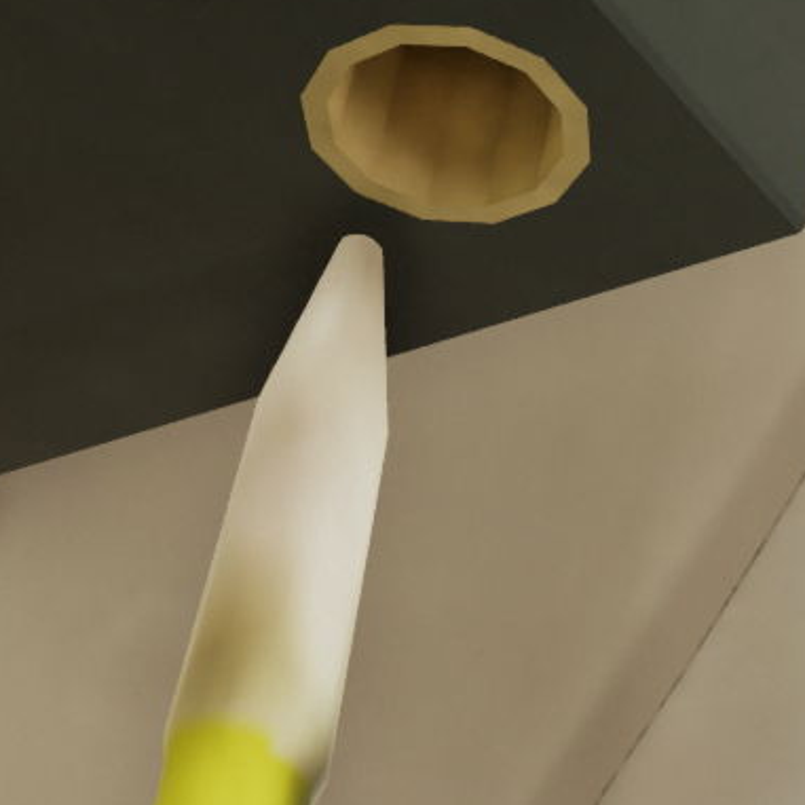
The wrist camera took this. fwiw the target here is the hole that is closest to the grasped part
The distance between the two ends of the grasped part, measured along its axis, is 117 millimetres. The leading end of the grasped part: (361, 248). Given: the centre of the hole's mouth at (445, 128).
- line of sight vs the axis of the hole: 51°
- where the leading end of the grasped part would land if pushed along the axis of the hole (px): (364, 233)

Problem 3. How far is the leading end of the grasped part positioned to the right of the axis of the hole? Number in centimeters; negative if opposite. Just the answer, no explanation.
-0.22

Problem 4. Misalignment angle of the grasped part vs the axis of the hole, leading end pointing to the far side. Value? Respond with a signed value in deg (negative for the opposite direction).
0

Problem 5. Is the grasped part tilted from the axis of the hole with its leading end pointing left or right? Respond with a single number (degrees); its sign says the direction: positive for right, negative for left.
0

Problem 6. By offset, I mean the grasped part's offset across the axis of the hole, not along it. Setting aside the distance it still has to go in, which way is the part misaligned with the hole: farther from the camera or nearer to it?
Farther

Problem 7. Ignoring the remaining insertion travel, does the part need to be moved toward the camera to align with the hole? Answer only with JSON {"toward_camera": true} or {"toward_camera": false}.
{"toward_camera": true}
